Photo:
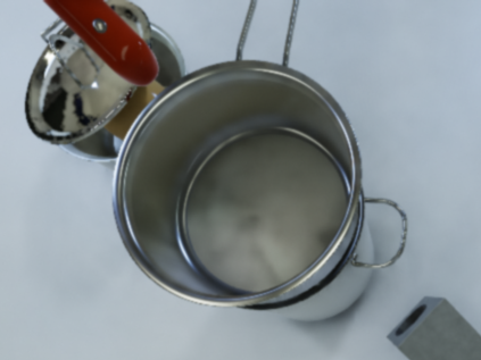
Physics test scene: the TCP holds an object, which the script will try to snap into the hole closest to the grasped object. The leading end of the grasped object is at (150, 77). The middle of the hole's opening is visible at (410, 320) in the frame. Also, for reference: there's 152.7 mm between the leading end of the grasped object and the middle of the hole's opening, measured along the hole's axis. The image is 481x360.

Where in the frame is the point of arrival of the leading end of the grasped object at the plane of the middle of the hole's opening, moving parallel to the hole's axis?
(404, 324)

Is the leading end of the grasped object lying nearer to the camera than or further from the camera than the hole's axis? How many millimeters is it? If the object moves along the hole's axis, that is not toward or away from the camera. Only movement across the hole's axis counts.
Unclear from this view: somewhere between 6 mm nearer and 5 mm further. I'd look again from closer, or from another side.

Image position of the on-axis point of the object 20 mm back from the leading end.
(107, 34)

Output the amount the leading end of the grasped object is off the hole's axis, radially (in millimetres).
5
